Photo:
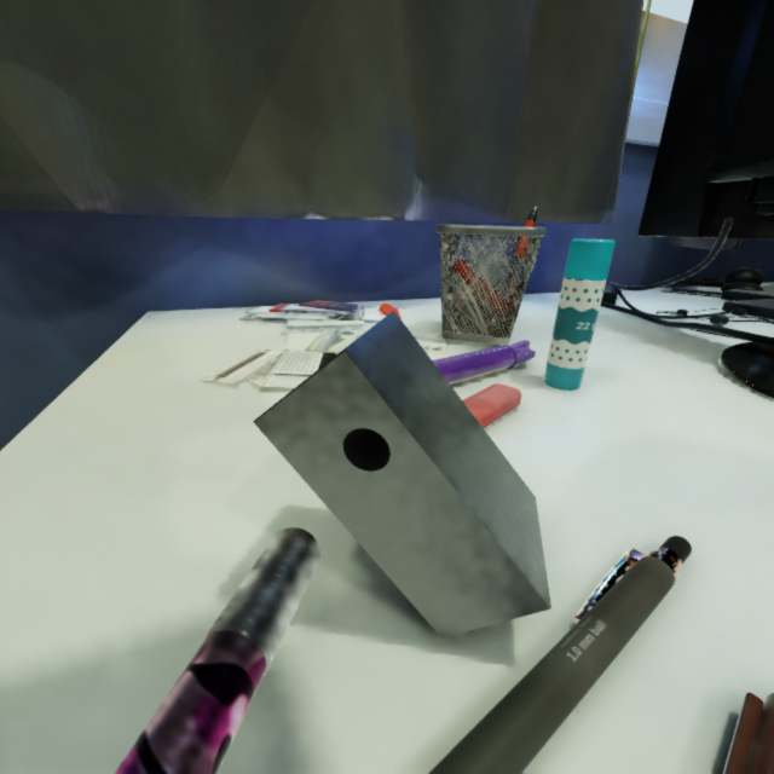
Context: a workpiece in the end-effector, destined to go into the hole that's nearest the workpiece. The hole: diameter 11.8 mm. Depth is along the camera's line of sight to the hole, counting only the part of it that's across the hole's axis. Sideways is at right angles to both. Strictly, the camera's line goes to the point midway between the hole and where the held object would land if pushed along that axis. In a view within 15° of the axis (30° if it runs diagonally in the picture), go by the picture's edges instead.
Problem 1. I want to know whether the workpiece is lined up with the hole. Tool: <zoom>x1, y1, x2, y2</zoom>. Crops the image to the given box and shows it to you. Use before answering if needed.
<zoom>80, 280, 540, 740</zoom>
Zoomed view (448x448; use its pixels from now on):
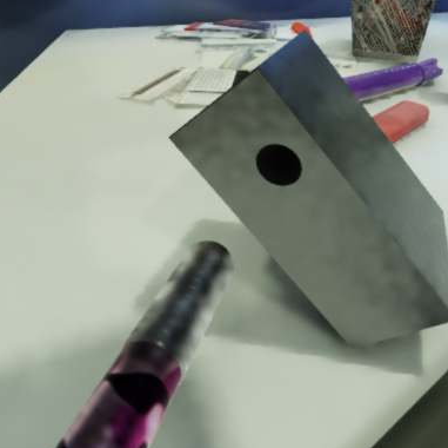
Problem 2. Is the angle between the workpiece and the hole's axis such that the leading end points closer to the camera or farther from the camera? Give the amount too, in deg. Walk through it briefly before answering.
Leading end at (212, 258)
20 mm back along its center line: (142, 379)
If it were straight, that would be at (131, 388)
The difference has a component of 11.6 px closer to the camera
At about 4.24 px/mm, that's 11.6 / 4.24 = 2.7 mm
Its back end leans asin(2.7 / 20) = 8° that way, so its leading end points farther from the camera
So: 8° farther
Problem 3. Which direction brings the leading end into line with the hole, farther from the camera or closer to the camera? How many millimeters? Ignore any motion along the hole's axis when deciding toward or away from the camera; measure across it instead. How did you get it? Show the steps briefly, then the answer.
Leading end at (212, 258), hole at (278, 165)
Gap along the axis ≈ 32.5 mm
Pushed straight in, it lands at (274, 158)
Its miss has a component of 3.5 px closer to the camera
Scale that way ≈ 3.32 px/mm
Offset = 3.5 / 3.32 = 1.1 mm
So: 1.1 mm farther
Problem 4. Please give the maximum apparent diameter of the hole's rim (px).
48
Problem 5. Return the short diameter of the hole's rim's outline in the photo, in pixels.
39
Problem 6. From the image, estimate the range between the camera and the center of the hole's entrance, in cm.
9.1 cm
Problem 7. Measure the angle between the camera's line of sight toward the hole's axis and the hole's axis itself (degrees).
37
